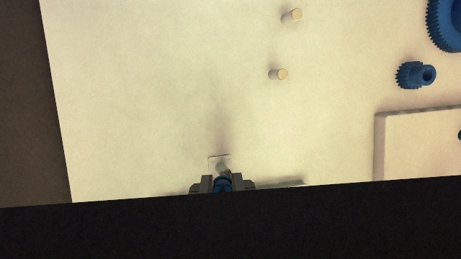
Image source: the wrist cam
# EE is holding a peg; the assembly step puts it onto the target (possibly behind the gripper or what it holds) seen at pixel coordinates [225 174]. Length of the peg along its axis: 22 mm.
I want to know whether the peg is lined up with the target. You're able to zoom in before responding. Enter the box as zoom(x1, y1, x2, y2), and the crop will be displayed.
zoom(160, 120, 260, 220)
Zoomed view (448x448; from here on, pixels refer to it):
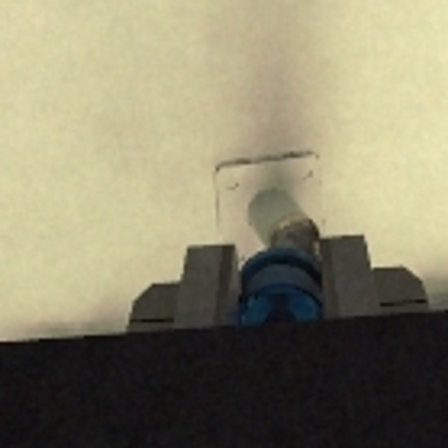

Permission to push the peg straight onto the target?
No. Swing the peg's rear end 13° right, pivoting on its leading end. Move the peg 2.7 mm right and 6.0 mm toward the top of the picture. Then push it straight on.

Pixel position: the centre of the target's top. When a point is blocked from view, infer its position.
[295, 242]

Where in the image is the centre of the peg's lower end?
[282, 289]

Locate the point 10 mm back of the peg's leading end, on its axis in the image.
[281, 315]

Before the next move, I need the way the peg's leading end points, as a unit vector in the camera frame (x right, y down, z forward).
[-0.02, -0.19, 0.98]

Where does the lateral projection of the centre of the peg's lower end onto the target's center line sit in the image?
[299, 249]

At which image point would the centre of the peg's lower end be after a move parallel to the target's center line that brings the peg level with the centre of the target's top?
[277, 282]
